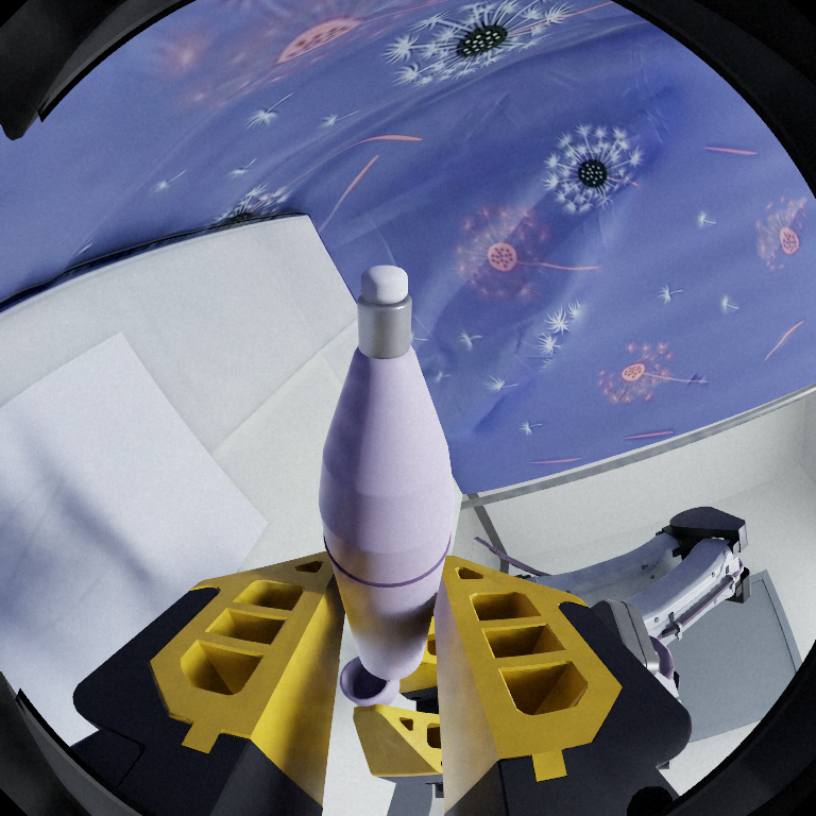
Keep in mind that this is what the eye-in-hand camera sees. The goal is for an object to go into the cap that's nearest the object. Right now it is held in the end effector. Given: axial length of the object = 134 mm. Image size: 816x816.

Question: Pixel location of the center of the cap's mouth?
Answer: x=364, y=677

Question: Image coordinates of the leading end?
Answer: x=391, y=661

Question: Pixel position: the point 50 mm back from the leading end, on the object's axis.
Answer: x=389, y=614

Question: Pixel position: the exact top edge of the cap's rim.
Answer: x=365, y=656

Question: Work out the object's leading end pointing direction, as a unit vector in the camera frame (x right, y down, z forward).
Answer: [-0.03, 0.79, 0.61]

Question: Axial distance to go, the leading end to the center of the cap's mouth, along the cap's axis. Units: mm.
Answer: 5.1 mm

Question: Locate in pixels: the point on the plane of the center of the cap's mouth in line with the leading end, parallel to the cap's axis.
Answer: x=395, y=665

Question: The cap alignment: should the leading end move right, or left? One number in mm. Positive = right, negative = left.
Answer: -11.9

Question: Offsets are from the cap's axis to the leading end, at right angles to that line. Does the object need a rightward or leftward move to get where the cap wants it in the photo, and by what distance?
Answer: Leftward, 11.9 mm

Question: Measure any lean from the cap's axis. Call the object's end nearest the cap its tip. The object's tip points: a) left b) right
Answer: a

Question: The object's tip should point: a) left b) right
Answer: b

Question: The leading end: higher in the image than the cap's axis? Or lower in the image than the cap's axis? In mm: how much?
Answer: Higher, 4.4 mm

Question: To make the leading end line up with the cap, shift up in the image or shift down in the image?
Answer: Down

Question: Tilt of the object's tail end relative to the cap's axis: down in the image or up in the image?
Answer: Down

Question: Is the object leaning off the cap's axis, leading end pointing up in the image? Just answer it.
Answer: Yes
